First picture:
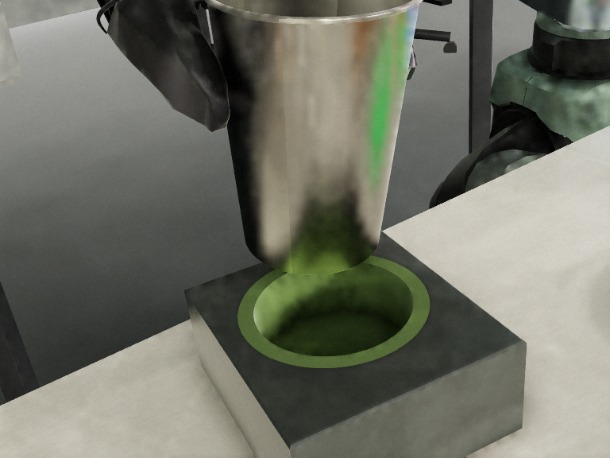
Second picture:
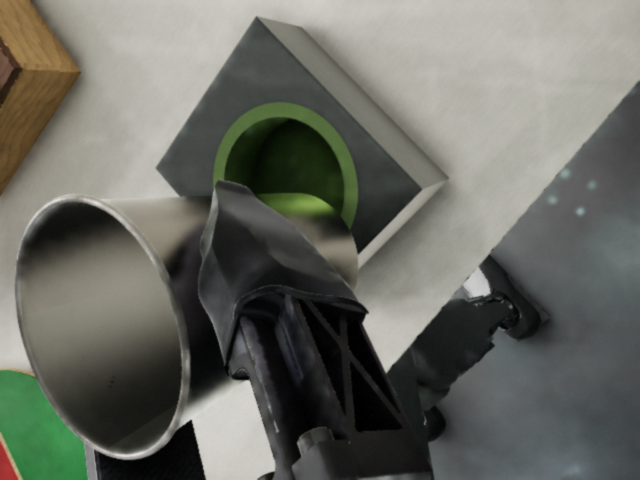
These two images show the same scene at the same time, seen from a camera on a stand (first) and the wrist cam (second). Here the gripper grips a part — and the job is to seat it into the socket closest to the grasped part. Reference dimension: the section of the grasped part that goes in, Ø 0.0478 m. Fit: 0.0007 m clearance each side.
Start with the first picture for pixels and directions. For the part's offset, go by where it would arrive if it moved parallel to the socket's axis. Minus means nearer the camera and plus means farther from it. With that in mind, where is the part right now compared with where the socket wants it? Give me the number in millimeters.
+25.5 mm
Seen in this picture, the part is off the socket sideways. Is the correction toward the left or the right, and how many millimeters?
Toward the right, 4.2 mm
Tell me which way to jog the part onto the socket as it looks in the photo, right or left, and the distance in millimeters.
Right, 4.2 millimeters
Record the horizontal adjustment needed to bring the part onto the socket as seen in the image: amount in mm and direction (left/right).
4.2 mm right
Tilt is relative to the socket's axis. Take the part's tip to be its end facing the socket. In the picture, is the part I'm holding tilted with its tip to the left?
Yes
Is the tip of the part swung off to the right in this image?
No.
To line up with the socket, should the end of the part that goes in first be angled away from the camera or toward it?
toward
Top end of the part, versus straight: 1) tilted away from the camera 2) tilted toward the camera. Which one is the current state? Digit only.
2
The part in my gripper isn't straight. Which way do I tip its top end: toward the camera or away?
Away from the camera.
